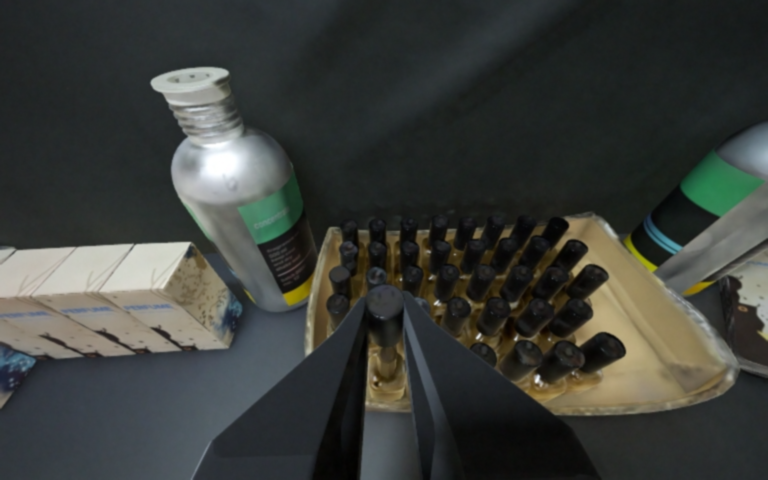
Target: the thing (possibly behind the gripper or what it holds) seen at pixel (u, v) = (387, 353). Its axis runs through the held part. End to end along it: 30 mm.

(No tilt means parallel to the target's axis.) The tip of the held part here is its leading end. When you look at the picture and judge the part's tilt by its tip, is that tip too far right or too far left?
The tip is too far right.

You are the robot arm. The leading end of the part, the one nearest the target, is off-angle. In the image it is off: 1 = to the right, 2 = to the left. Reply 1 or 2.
1

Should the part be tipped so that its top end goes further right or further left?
right

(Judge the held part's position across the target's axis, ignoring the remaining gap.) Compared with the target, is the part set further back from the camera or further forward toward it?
Further forward

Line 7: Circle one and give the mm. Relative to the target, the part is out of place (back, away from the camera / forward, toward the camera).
Forward, toward the camera, 4.4 mm
